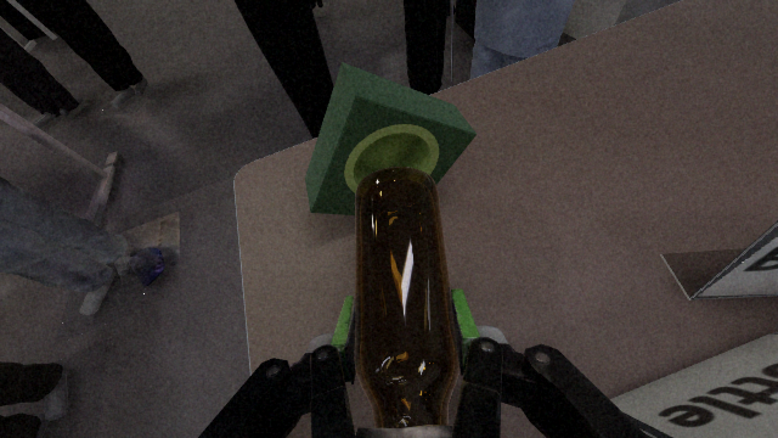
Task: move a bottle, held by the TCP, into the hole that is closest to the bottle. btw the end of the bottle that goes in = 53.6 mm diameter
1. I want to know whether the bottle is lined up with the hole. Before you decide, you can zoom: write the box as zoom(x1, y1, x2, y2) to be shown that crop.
zoom(260, 20, 670, 430)
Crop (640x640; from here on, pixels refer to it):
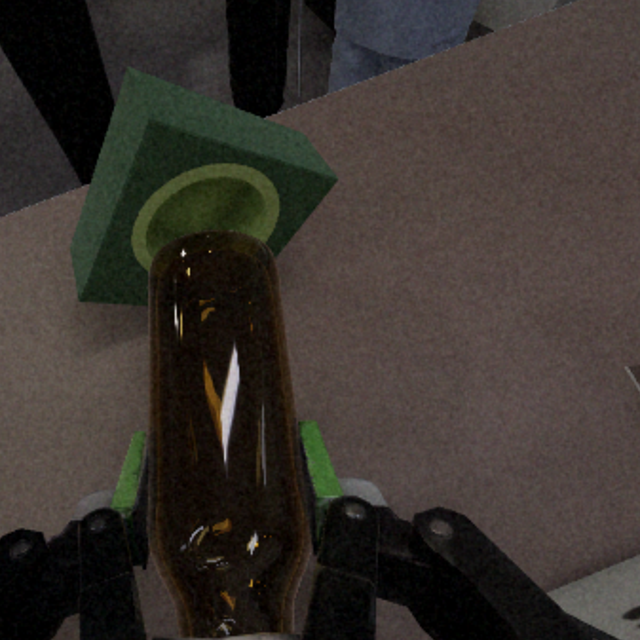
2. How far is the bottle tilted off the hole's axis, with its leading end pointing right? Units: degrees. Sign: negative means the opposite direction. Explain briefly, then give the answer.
Leading end at (212, 260)
50 mm back along its center line: (219, 376)
If it were straight, that would be at (255, 361)
The difference has a component of 39.9 px left
At about 2.74 px/mm, that's 39.9 / 2.74 = 14.6 mm
Its tail end leans asin(14.6 / 50) = 17° that way, so its leading end points right
Answer: 17
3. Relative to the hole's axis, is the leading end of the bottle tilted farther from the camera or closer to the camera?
closer
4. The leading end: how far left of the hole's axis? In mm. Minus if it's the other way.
3.2
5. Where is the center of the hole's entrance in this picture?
(207, 230)
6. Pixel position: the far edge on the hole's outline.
(222, 266)
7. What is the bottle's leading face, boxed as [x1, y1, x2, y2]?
[155, 226, 269, 285]
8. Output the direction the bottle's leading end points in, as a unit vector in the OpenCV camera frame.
[-0.05, -0.92, 0.39]
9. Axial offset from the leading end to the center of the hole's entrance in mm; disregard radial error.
14.2 mm
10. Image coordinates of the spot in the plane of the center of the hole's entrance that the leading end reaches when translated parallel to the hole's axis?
(202, 236)
